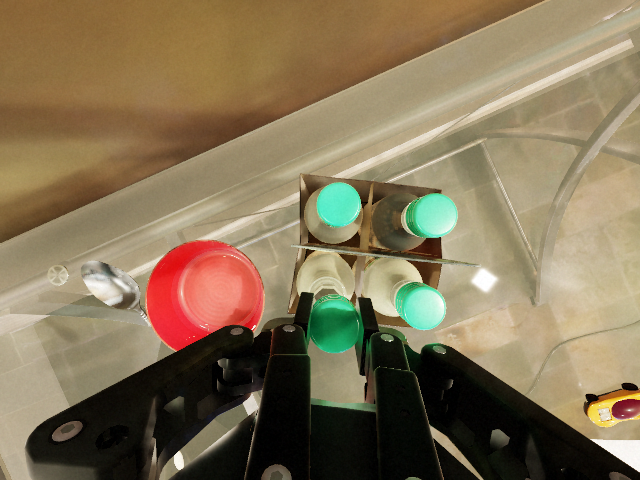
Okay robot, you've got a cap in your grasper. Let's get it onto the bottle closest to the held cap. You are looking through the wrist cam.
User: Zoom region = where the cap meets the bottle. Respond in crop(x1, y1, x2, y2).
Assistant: crop(290, 260, 390, 360)
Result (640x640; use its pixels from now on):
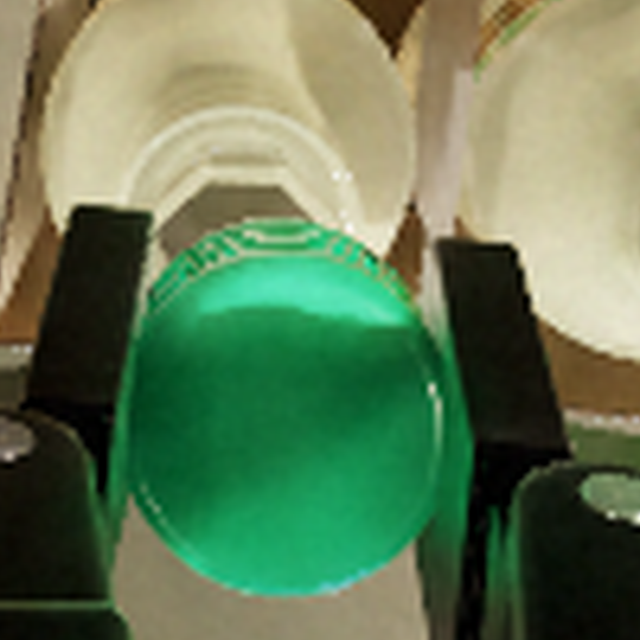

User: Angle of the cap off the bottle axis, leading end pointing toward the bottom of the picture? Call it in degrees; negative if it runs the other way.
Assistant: 2

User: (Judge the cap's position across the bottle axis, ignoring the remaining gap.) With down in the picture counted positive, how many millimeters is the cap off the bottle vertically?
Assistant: 5.3 mm

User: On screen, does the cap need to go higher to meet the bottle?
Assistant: Yes
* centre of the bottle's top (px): (240, 271)
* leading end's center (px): (278, 370)
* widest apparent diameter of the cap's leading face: 310 px
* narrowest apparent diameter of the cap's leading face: 305 px
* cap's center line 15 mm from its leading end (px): (285, 421)
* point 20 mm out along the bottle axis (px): (246, 330)
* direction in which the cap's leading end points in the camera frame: [0.01, 0.02, 1.00]
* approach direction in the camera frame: [0.00, -0.01, 1.00]
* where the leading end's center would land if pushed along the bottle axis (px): (271, 329)
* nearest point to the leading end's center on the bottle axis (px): (244, 307)
